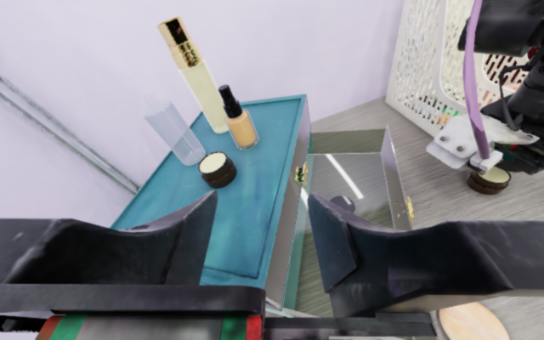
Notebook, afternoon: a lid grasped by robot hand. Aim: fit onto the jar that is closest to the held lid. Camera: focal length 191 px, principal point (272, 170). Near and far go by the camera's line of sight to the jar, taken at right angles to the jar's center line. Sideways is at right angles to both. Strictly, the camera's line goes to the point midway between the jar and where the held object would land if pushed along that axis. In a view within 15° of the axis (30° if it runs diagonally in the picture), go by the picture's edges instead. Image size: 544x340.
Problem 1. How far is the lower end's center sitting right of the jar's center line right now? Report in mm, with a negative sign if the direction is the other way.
2.6
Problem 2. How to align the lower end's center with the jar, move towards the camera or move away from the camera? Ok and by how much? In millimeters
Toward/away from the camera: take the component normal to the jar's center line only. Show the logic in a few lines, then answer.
Lower end at (507, 161), jar at (493, 173)
Gap along the axis ≈ 22.1 mm
Pushed straight on, it lands at (498, 170)
Its miss has a component of 4.7 px away from the camera
Scale that way ≈ 0.48 px/mm
Offset = 4.7 / 0.48 = 9.8 mm
So: towards, 9.8 mm
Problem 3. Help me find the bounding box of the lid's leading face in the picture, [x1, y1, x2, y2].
[487, 151, 528, 172]
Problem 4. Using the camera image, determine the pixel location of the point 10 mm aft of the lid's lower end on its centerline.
(512, 156)
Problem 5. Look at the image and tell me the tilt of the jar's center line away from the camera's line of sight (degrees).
48°
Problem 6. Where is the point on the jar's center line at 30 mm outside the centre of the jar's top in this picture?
(504, 160)
